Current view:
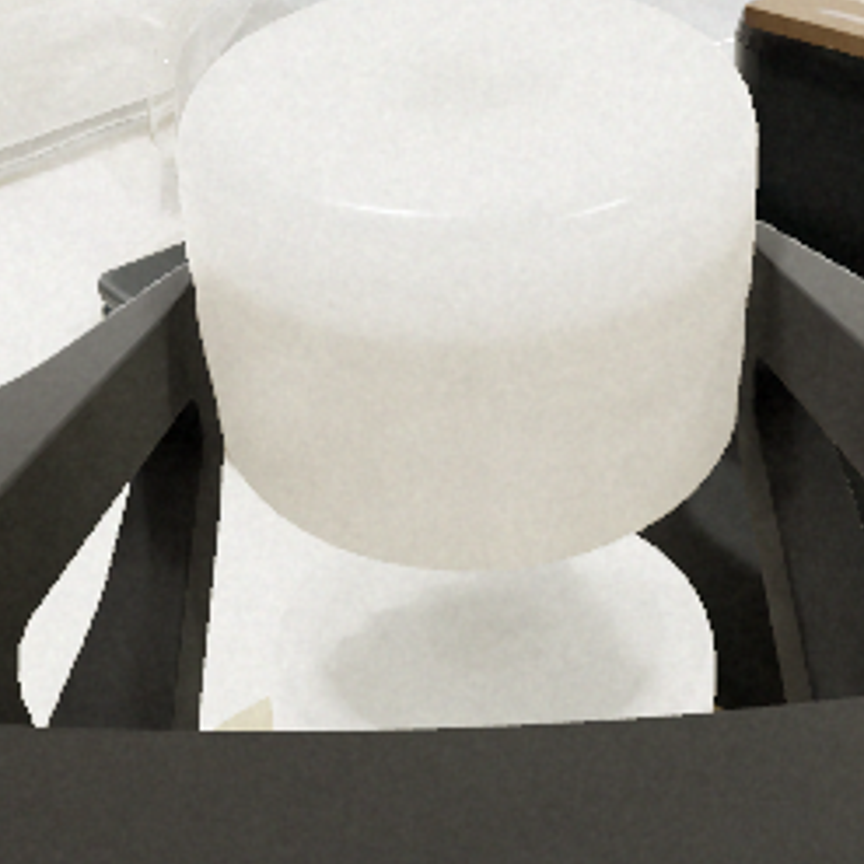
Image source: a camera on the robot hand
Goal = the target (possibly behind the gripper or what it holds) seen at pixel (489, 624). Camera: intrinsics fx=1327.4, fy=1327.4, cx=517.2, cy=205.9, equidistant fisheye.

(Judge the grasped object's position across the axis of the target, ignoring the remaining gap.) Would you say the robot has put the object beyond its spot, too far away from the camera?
Yes
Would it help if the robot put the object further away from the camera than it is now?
No
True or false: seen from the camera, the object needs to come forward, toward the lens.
True
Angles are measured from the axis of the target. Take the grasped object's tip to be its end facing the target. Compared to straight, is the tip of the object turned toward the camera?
No
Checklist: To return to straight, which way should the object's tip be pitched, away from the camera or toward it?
The tip should be pitched 7° toward the camera.
